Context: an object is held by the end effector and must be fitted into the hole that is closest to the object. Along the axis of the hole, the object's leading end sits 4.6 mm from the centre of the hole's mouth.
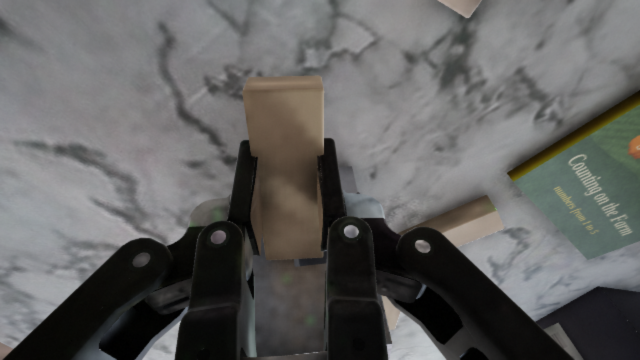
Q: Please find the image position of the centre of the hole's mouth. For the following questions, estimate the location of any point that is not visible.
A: (322, 249)
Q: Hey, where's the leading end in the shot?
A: (294, 247)
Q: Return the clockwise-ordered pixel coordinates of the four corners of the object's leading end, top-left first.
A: (268, 237), (321, 235), (323, 258), (265, 261)
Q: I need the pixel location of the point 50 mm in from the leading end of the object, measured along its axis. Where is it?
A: (288, 151)
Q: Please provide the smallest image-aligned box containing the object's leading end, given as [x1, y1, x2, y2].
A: [265, 235, 323, 261]
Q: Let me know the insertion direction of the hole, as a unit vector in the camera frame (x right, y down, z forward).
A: [0.08, 0.72, 0.69]
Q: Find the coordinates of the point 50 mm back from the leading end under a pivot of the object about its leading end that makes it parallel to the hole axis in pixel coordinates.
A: (275, 164)
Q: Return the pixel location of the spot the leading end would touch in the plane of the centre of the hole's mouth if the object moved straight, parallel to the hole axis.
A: (296, 253)
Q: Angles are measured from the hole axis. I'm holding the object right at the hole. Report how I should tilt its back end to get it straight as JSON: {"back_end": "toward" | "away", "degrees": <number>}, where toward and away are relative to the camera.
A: {"back_end": "toward", "degrees": 8}
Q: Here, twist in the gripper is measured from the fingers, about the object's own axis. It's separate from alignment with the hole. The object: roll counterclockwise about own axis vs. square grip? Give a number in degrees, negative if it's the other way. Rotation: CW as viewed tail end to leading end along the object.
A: 0
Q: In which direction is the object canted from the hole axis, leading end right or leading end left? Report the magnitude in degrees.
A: left, 6°
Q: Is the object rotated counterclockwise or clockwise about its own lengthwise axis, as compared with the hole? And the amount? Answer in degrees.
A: 0°
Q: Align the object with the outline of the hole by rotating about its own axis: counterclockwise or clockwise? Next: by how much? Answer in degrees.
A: 0°
